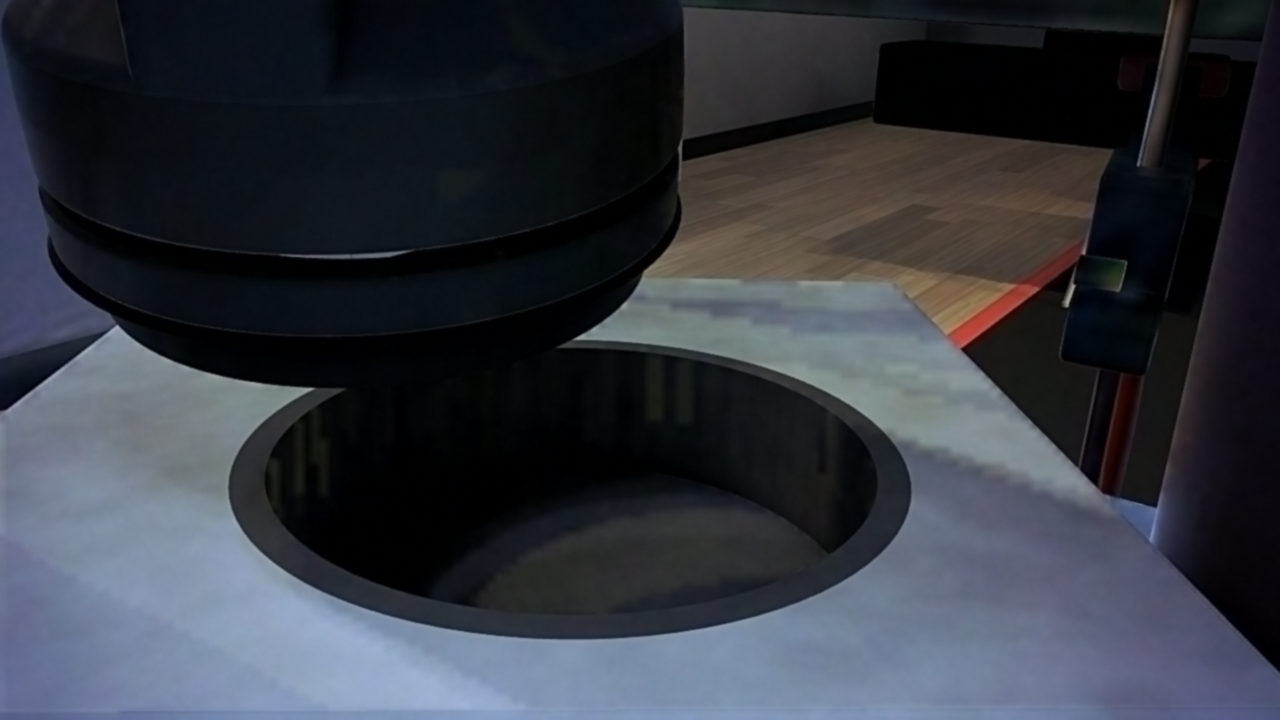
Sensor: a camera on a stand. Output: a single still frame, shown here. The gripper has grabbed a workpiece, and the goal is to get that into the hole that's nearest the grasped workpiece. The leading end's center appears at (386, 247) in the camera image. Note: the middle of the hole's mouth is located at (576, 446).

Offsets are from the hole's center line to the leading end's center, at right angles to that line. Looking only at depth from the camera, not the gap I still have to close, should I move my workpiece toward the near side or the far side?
Toward the near side.

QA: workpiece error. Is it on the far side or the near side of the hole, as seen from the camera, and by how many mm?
Far side, 10.9 mm

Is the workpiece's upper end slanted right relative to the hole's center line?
no

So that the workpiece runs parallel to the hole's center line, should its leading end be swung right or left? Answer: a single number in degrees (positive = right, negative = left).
-2

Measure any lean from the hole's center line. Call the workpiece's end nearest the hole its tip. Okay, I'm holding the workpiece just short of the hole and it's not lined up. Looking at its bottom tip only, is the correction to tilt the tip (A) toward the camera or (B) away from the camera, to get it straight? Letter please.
A

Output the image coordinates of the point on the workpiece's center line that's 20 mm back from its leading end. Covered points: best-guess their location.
(372, 100)

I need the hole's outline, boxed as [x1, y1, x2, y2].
[264, 347, 877, 614]

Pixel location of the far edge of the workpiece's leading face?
(400, 154)

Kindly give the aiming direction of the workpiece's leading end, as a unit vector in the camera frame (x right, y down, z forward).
[-0.03, 0.85, 0.52]

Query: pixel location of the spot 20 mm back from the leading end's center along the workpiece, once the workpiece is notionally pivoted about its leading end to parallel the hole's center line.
(379, 94)

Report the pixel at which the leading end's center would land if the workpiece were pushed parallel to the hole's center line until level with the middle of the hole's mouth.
(395, 419)
